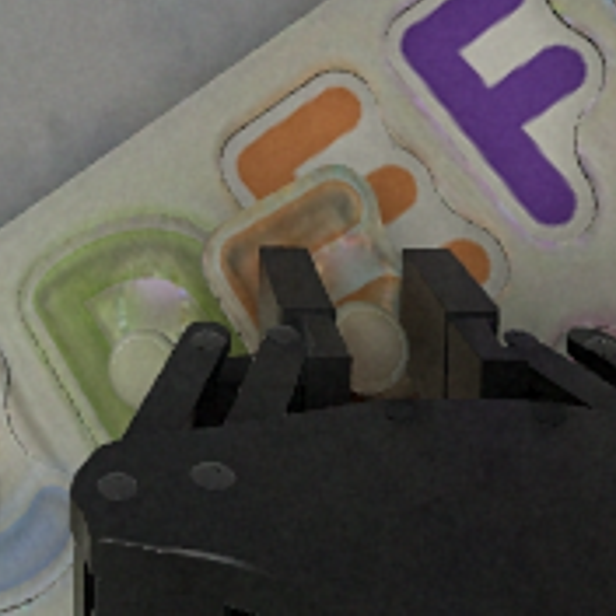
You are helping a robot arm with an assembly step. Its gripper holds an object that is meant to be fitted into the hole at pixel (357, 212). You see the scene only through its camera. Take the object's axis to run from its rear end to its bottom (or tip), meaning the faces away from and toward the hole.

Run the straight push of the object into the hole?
No. Swing the object's rear end 15° left and 4° down in the image, pivoting on its bottom. Turn it 4° counterclockwise, as seen from its rear end. Move the object 2.2 mm right and 18.3 mm up in the image. Then slide it straight in.

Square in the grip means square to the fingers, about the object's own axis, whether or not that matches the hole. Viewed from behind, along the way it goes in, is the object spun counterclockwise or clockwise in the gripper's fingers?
counterclockwise

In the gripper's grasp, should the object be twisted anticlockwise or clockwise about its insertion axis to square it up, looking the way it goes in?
Clockwise

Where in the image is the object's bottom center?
(349, 328)

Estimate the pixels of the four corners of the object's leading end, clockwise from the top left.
(184, 247), (341, 149), (522, 413), (358, 529)

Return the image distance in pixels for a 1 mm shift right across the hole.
6.0

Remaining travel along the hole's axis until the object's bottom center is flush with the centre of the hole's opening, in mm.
Can't tell exactly from nearly end-on: about 9 to 33 mm. A side view would help.

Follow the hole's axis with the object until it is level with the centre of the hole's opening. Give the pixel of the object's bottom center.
(353, 326)
